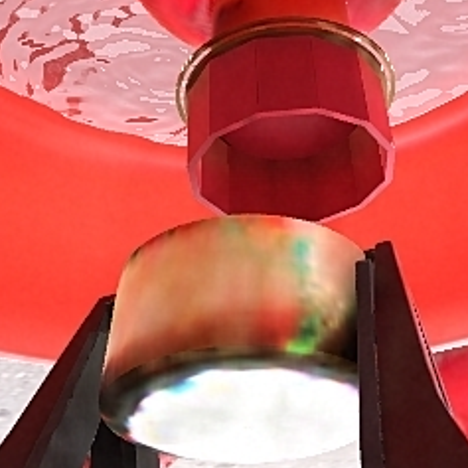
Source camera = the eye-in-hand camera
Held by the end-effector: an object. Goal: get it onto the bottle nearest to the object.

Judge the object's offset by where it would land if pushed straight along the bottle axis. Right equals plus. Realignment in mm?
9.2 mm
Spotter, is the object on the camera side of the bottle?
No
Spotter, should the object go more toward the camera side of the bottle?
Yes
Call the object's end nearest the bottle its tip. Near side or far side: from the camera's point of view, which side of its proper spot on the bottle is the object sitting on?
Far side
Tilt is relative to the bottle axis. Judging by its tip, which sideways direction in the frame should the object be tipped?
Left
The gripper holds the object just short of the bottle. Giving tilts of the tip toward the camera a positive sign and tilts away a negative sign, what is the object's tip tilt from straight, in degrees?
-3°
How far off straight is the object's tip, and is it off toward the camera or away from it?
3°, away from the camera
